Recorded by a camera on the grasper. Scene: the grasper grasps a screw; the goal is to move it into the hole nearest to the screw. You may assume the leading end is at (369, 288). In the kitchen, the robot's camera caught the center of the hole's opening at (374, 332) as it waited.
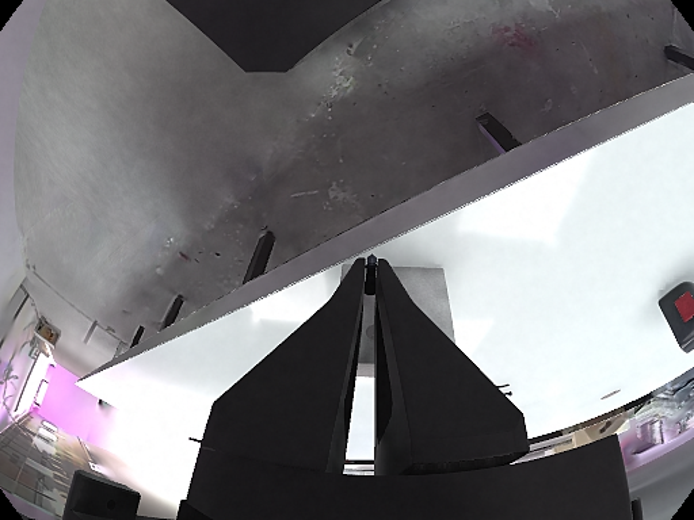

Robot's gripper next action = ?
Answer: Shift the screw 3.5 mm to the right and 2.7 mm toward the viewer. Then guide it straight in.
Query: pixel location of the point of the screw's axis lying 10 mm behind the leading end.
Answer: (371, 271)
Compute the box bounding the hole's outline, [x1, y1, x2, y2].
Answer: [365, 324, 383, 339]
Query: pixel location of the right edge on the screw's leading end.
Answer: (379, 288)
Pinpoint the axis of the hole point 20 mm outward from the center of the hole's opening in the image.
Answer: (377, 308)
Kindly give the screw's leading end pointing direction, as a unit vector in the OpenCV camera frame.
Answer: [0.02, 0.68, 0.74]
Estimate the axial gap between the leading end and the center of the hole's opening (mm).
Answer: 29.1
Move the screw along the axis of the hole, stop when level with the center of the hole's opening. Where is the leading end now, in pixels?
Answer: (367, 326)
